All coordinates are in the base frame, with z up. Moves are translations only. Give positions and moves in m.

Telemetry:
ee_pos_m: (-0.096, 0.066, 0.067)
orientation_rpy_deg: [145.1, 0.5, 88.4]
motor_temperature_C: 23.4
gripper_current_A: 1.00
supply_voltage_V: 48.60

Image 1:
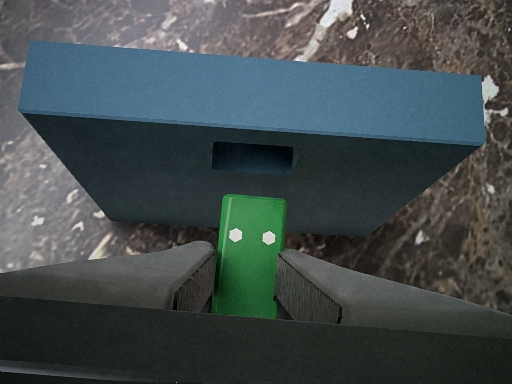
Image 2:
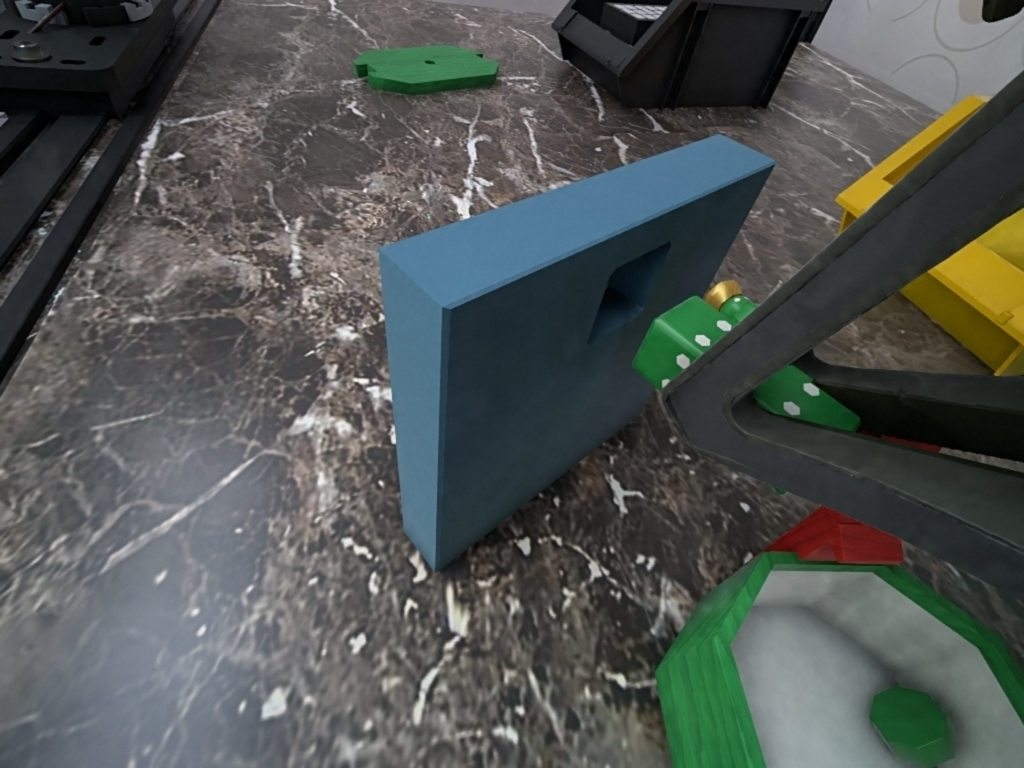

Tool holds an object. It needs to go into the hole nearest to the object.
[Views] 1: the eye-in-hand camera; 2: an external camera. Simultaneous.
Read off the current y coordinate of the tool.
0.066
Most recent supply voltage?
48.60 V
